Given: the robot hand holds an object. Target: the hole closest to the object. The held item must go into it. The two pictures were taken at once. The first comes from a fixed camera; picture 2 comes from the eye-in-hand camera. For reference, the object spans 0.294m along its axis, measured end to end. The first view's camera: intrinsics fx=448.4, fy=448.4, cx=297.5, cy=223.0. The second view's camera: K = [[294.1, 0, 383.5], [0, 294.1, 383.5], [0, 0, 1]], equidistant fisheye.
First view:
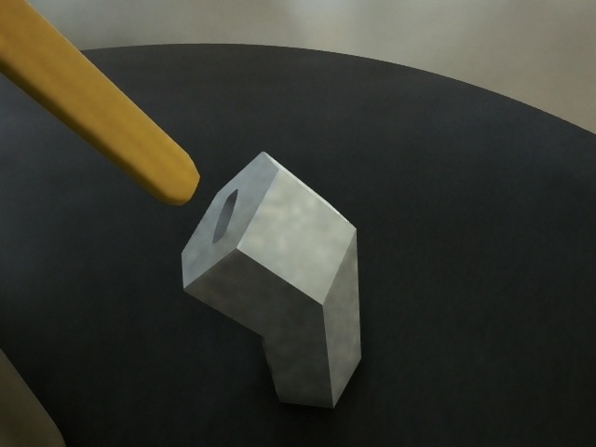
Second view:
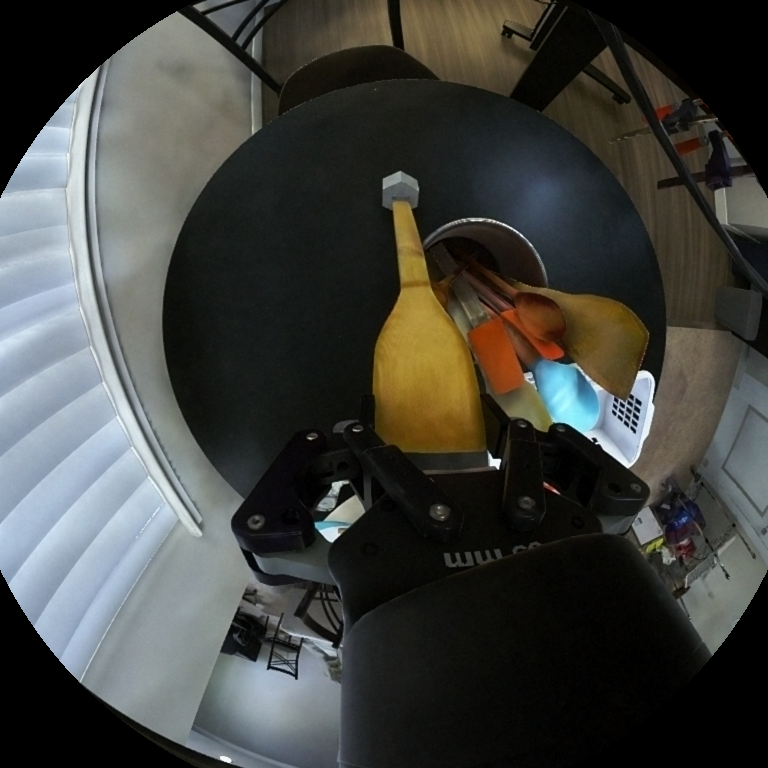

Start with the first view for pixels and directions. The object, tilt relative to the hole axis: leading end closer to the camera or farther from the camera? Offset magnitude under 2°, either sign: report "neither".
farther
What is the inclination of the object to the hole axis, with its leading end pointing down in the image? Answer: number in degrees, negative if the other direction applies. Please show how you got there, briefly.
Leading end at [190, 190]
30 mm back along its center line: [101, 114]
If it were straight, that would be at [93, 123]
The difference has a component of 11.1 px up in the image
At about 3.94 px/mm, that's 11.1 / 3.94 = 2.8 mm
Its rear end leans asin(2.8 / 30) = 5° that way, so its leading end points down in the image
Answer: 5
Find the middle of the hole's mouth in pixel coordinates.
[225, 215]
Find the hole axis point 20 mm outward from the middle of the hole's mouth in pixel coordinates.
[168, 176]
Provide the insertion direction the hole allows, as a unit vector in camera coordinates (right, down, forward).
[0.73, 0.54, 0.41]
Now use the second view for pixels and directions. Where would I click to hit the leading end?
[400, 202]
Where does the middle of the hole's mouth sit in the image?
[400, 197]
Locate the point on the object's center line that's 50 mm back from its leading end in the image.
[403, 220]
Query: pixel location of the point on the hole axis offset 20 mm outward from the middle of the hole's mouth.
[401, 206]
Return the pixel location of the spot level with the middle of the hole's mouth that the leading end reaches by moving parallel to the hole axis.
[400, 197]
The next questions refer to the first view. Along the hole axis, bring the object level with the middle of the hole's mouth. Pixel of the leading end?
[226, 214]
